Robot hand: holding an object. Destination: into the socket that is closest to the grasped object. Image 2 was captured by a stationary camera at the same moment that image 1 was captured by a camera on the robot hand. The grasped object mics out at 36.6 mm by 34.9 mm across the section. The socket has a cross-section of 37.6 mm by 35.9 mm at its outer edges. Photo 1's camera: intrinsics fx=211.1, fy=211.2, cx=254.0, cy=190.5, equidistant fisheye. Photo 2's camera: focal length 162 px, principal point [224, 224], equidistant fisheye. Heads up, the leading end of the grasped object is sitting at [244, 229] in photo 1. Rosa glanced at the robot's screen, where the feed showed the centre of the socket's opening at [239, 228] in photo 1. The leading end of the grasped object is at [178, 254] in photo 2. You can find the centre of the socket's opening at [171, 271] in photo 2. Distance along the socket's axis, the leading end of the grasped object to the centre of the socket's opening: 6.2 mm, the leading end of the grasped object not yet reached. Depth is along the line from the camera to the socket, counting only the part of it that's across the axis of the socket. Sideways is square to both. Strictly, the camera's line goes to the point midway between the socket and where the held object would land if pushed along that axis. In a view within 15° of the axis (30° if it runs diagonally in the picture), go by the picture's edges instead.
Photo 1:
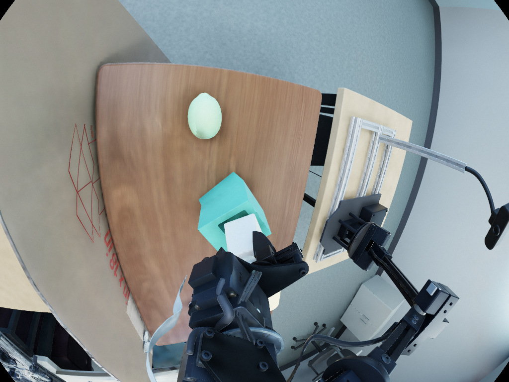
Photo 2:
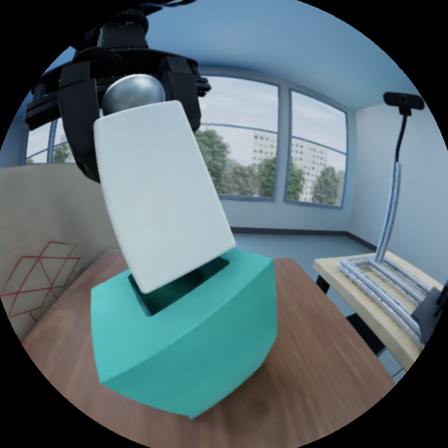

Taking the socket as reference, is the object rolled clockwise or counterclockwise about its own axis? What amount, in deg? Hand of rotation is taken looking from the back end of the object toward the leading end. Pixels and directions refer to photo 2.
clockwise, 10 deg
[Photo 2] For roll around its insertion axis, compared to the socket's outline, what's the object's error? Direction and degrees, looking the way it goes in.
Clockwise 10°
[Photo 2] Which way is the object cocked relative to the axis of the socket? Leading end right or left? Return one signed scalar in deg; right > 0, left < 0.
+2
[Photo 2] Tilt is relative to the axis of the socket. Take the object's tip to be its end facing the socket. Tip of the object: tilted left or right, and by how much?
Right by 2°
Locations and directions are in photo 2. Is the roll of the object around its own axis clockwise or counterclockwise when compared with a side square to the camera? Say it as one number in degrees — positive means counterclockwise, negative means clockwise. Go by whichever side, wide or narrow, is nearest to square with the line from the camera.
+7
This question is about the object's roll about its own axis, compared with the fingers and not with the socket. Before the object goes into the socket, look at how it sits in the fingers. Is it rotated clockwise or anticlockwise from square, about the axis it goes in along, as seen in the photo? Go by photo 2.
It's rotated clockwise from square.
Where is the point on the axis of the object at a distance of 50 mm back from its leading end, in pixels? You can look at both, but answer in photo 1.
[247, 259]
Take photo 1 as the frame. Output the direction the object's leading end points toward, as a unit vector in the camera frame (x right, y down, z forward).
[-0.10, -0.41, 0.91]
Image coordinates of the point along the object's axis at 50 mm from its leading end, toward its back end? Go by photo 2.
[138, 135]
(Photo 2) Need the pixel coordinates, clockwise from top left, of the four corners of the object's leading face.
[137, 258], [200, 229], [239, 246], [143, 297]
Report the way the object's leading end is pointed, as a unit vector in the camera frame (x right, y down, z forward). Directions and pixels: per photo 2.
[0.26, 0.91, 0.33]
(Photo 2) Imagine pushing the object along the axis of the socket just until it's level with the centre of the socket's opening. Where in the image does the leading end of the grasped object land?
[183, 266]
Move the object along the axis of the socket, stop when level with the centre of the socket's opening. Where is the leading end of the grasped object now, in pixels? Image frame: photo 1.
[243, 226]
